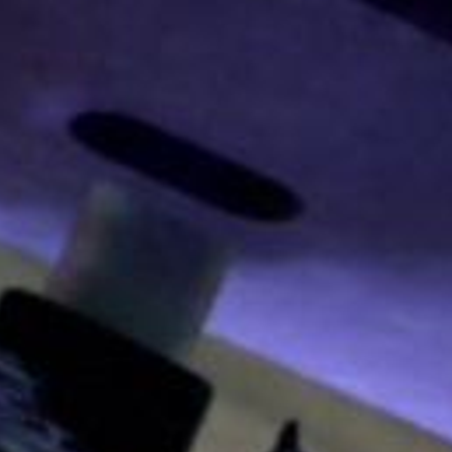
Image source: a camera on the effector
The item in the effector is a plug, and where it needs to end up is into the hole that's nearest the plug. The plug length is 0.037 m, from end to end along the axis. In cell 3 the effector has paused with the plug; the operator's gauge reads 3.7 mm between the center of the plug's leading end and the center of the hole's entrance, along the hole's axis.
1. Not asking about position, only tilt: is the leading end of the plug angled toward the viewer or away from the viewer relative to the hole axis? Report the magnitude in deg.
Toward, 7.8 degrees
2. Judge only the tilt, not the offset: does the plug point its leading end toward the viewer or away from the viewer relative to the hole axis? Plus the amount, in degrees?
Toward, 7.8 degrees
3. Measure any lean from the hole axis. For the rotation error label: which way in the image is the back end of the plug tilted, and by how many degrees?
Left, 5.9°
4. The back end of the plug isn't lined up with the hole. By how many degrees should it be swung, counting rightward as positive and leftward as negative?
+5.9°
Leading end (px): [166, 217]
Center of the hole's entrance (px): [186, 167]
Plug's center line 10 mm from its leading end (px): [82, 398]
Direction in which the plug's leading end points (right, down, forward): [0.41, -0.88, 0.24]
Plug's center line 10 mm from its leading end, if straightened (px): [103, 401]
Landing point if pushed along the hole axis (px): [188, 152]
